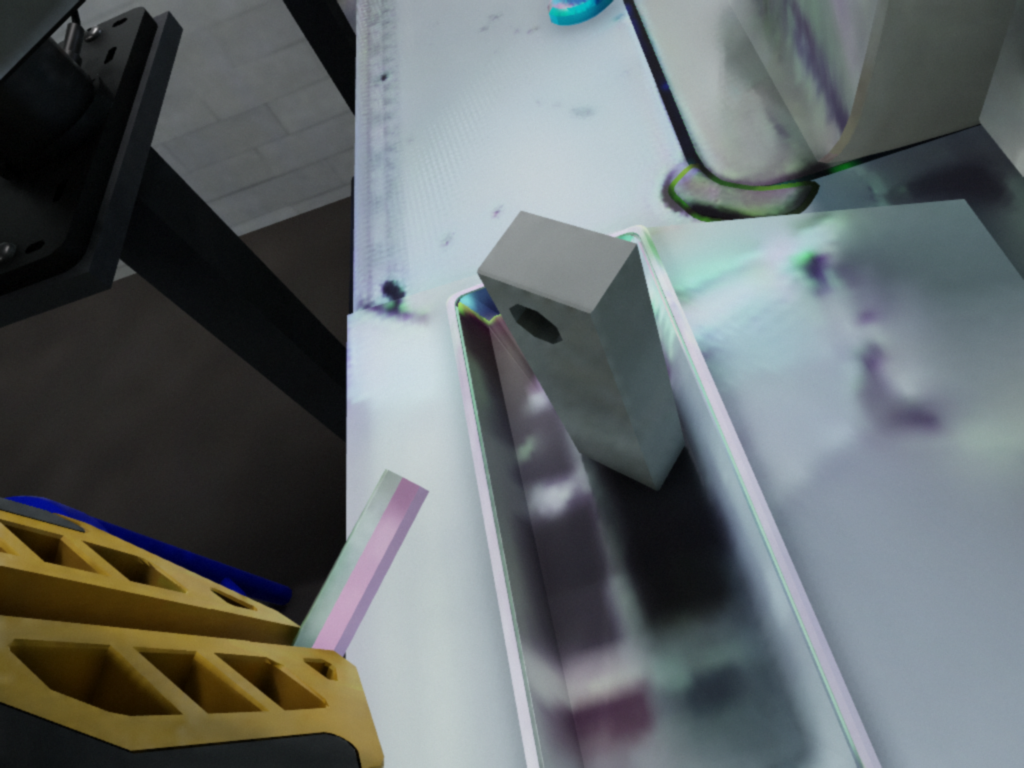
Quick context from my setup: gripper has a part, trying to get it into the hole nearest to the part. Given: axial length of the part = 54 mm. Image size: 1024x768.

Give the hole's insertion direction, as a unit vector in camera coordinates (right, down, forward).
[0.54, -0.80, 0.27]

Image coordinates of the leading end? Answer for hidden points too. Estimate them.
(407, 480)

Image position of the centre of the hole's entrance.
(535, 324)

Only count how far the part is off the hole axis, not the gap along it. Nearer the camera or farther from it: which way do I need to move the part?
Farther from it.

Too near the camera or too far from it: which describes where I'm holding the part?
Too near the camera.

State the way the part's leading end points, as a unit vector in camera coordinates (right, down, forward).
[0.44, -0.87, 0.22]

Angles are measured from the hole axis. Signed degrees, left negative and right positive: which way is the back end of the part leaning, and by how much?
+7°

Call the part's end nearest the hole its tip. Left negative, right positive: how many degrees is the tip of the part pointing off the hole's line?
-7°

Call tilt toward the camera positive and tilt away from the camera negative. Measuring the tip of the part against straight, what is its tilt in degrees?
+3°

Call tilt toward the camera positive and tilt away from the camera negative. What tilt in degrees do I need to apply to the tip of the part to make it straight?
-3°

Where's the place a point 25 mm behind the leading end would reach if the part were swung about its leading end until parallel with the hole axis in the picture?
(310, 620)

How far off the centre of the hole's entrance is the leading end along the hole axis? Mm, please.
34.5 mm

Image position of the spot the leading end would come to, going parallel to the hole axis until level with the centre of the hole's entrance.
(522, 313)
